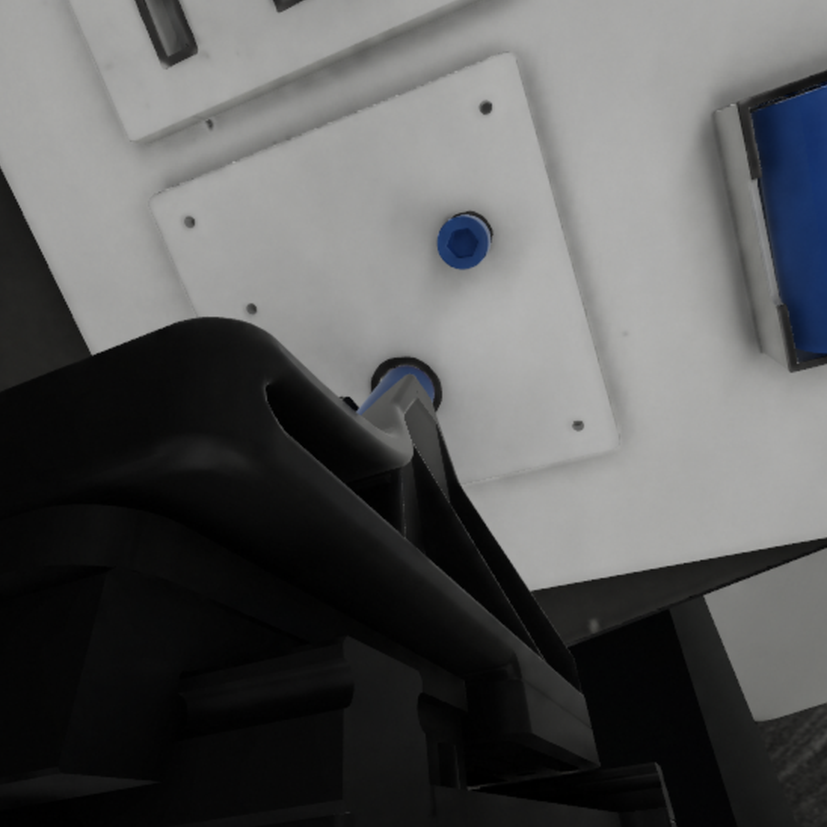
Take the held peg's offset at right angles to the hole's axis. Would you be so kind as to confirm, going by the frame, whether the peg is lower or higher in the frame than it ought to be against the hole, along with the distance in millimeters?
Higher, 1.6 mm
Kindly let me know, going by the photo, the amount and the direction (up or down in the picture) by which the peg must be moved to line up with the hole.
Down, 1.6 mm
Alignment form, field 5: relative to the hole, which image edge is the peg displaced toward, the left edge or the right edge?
Right edge
